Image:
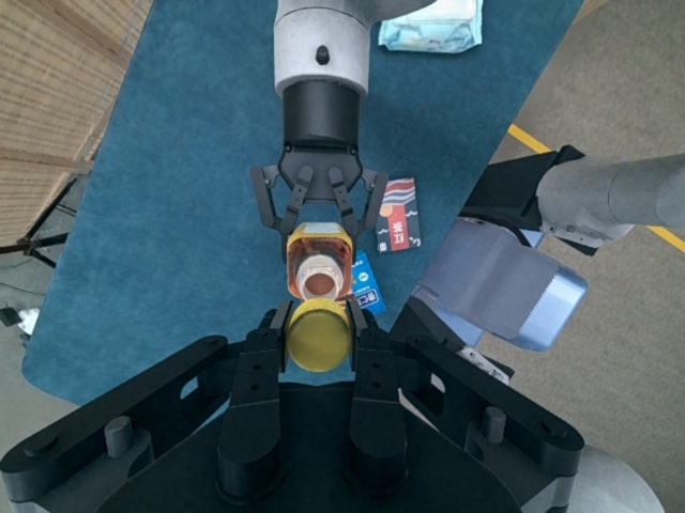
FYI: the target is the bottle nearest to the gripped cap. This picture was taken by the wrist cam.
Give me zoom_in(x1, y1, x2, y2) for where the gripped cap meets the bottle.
zoom_in(260, 260, 380, 380)
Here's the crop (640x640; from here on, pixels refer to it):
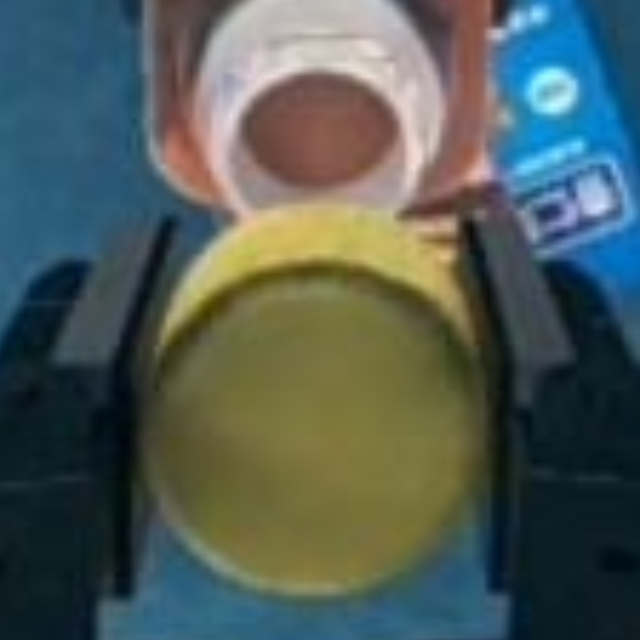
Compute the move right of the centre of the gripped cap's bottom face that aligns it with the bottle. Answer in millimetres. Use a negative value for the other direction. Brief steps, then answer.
Leading end at (318, 346), bottle at (319, 156)
Gap along the axis ≈ 32.2 mm
Pushed straight on, it lands at (319, 229)
Its miss has a component of 0.9 px right
Scale that way ≈ 8.23 px/mm
Offset = 0.9 / 8.23 = 0.1 mm
Answer: -0.1
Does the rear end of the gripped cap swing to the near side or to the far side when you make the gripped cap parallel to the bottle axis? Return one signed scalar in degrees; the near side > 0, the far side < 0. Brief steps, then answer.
Leading end at (318, 346)
20 mm back along its center line: (315, 434)
If it were straight, that would be at (317, 447)
The difference has a component of 13.4 px to the near side
At about 10.4 px/mm, that's 13.4 / 10.4 = 1.3 mm
Its rear end leans asin(1.3 / 20) = 4° that way, so its leading end points to the far side
Answer: -4
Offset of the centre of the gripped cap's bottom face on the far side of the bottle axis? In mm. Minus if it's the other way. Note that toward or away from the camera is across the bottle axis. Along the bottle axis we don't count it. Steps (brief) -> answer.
Leading end at (318, 346), bottle at (319, 156)
Gap along the axis ≈ 32.2 mm
Pushed straight on, it lands at (319, 229)
Its miss has a component of 73.7 px to the far side
Scale that way ≈ 7.72 px/mm
Offset = 73.7 / 7.72 = 9.5 mm
Answer: +9.5
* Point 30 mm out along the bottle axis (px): (318, 249)
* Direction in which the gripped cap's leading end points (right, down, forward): [-0.07, -0.14, 0.99]
